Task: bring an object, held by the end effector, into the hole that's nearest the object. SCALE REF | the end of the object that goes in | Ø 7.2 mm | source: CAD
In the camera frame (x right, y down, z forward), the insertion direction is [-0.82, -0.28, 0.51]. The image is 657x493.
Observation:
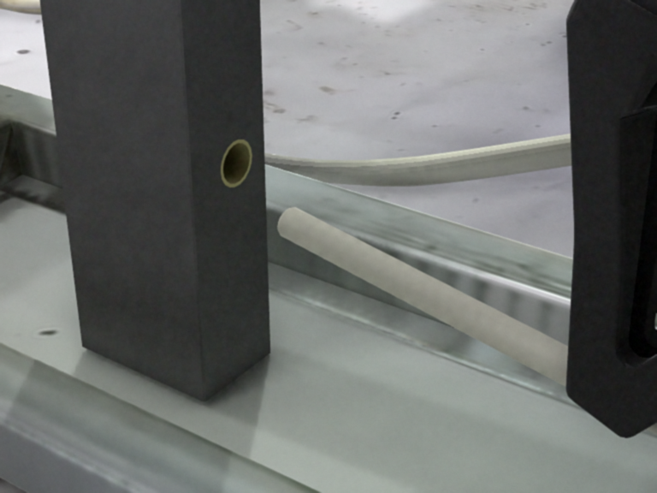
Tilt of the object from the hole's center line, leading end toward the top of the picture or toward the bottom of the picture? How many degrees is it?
8° up
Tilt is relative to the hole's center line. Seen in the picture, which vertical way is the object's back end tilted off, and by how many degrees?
Down, 8°
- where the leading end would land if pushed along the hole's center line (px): x=225, y=200
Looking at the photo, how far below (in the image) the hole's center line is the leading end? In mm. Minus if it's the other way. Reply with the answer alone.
8.8
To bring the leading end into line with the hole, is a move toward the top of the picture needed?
yes
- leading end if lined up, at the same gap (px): x=298, y=182
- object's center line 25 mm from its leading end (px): x=375, y=267
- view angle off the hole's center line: 54°
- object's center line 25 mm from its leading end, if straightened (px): x=381, y=252
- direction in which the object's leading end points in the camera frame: [-0.77, -0.40, 0.49]
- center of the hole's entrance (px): x=236, y=163
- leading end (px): x=286, y=220
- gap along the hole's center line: 17.6 mm
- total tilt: 8°
